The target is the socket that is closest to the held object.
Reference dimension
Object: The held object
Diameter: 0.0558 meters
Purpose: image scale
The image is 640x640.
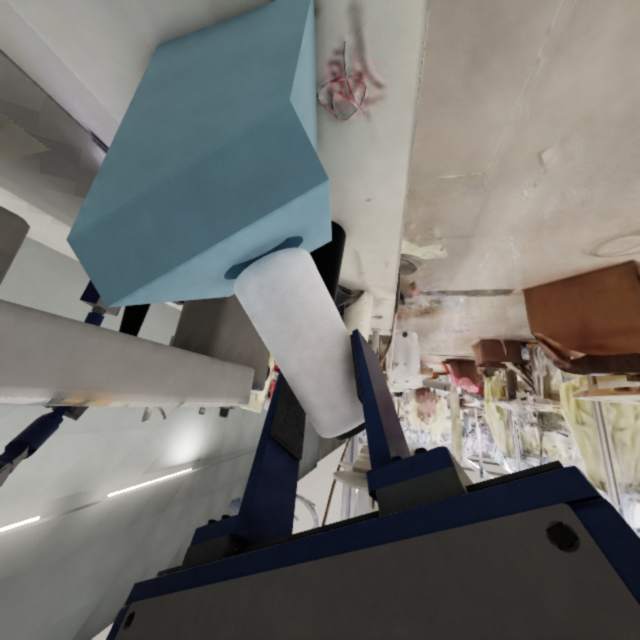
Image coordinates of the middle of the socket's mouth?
(264, 259)
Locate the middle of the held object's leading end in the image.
(271, 270)
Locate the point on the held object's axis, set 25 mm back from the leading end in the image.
(288, 302)
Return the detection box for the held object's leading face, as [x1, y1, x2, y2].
[233, 245, 305, 291]
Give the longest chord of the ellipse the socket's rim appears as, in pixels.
88 px
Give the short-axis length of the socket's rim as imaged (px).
20 px
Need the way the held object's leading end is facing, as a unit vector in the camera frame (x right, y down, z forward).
[-0.48, -0.87, 0.13]
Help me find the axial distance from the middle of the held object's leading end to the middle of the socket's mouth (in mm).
8.4 mm
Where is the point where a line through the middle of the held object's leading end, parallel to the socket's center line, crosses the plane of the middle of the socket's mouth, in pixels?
(265, 259)
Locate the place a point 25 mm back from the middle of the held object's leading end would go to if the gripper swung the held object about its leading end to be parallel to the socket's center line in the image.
(288, 303)
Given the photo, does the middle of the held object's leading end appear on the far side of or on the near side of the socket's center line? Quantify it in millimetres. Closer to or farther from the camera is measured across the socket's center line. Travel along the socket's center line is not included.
Can't tell exactly from this view: somewhere between 4.0 mm to the near side and 9.0 mm to the far side. I'd look again from closer, or from another side.
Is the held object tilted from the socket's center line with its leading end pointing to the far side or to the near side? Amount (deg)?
far side, 13°
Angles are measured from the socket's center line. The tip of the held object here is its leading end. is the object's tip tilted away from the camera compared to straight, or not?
yes
